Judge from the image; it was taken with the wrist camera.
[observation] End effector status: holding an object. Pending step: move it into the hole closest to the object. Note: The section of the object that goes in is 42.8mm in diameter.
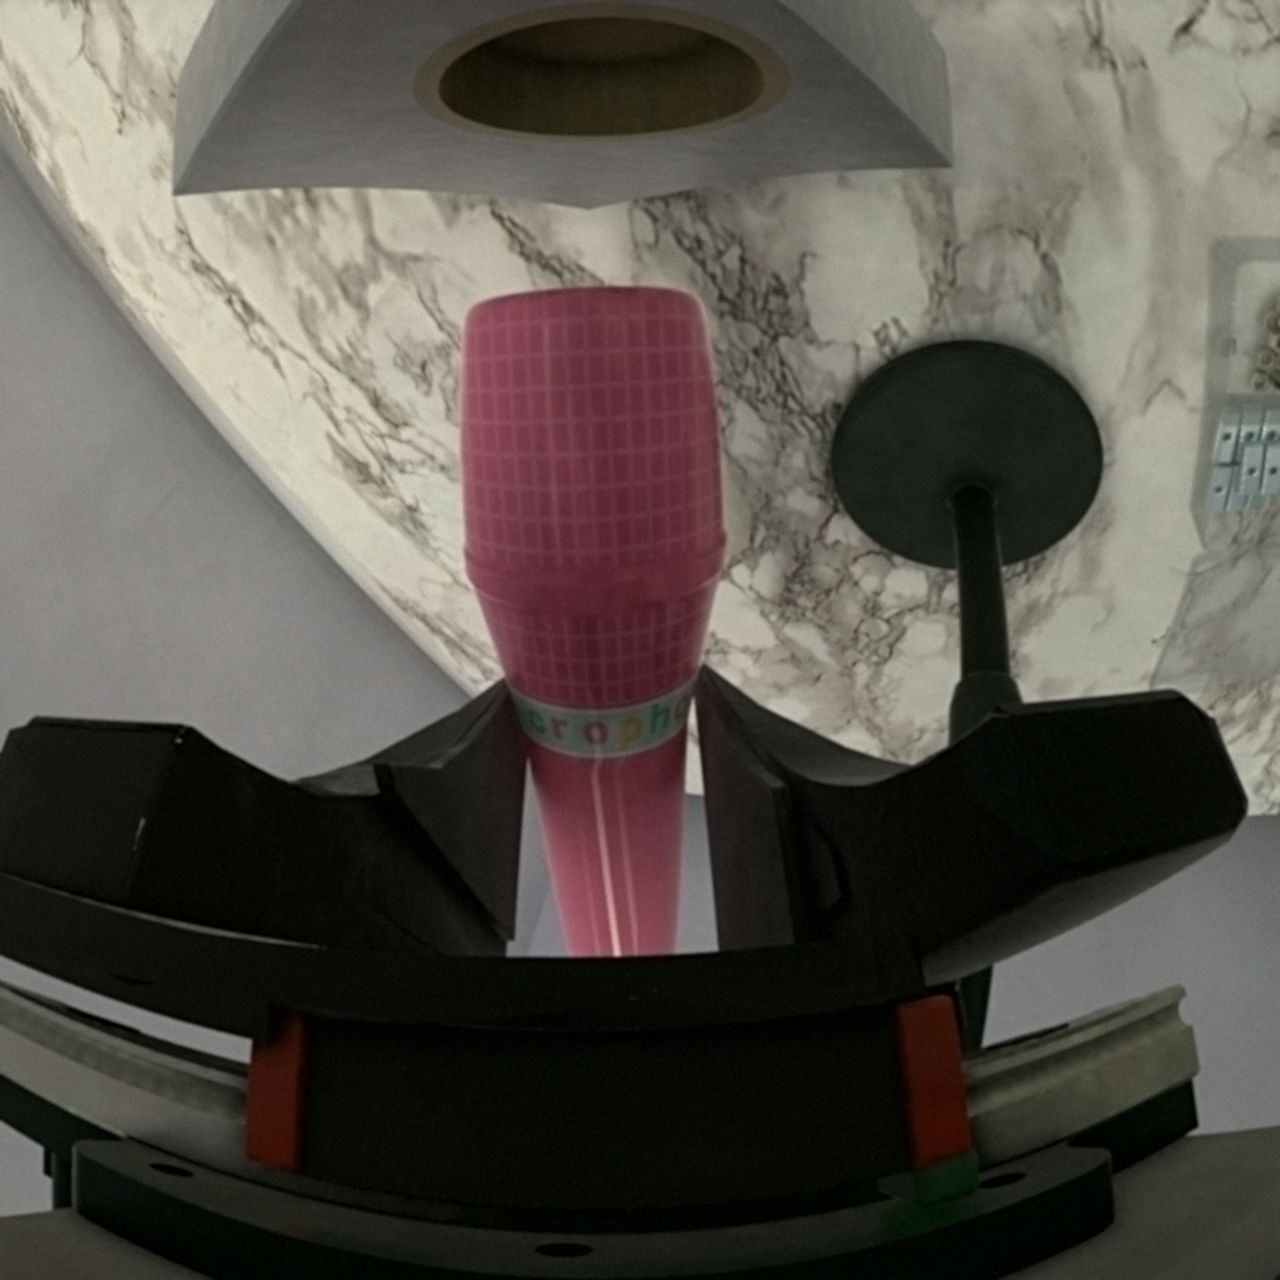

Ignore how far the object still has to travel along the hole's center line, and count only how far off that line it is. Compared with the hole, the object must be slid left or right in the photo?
Right
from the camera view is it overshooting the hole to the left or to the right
to the left
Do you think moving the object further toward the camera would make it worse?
No
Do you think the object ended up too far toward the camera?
No
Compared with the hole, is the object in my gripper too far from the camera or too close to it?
It's too far from the camera.
